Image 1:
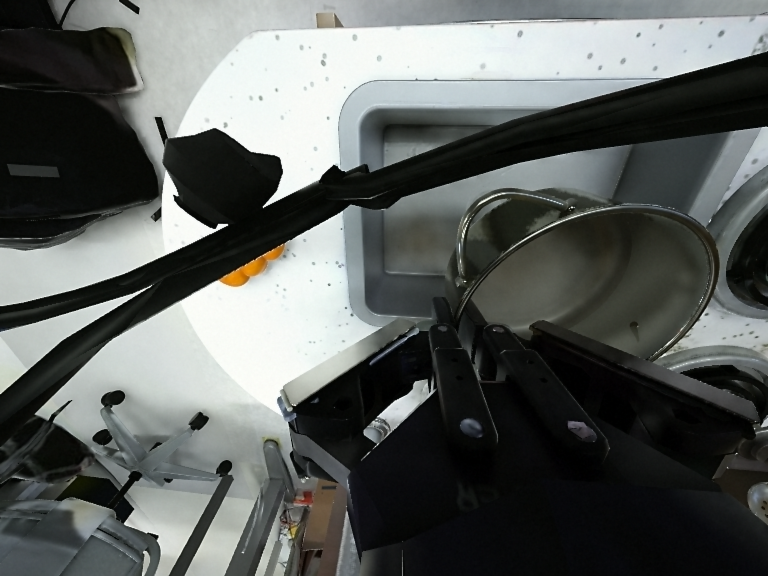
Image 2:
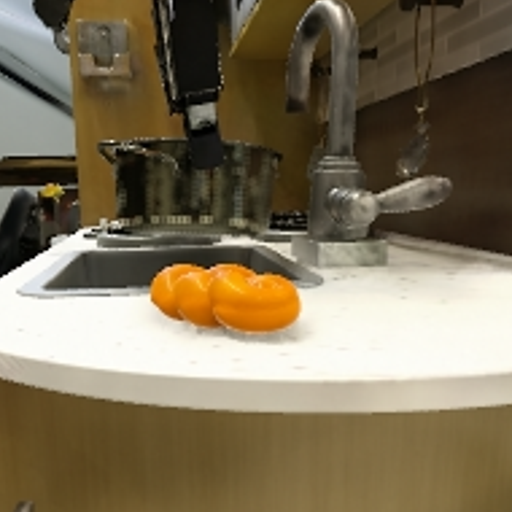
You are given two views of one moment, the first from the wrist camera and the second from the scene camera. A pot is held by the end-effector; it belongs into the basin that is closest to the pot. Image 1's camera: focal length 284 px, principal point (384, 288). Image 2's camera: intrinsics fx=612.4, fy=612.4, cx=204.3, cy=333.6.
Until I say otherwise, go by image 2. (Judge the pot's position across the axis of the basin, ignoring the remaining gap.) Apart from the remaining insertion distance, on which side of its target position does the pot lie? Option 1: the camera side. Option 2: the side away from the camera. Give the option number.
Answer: 2
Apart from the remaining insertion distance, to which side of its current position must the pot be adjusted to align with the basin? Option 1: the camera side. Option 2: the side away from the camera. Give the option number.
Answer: 1
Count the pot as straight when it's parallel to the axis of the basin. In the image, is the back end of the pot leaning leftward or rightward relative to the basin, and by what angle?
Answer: Rightward, 4°
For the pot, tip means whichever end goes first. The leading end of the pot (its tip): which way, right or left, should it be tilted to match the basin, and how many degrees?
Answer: Right, 4°
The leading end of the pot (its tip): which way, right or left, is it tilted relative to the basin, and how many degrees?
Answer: Left, 4°
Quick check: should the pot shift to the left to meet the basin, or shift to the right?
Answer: It should shift to the left.
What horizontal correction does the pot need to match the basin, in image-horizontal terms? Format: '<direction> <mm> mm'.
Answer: left 18.0 mm
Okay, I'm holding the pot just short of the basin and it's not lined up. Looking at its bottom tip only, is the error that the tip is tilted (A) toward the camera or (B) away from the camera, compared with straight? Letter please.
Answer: A
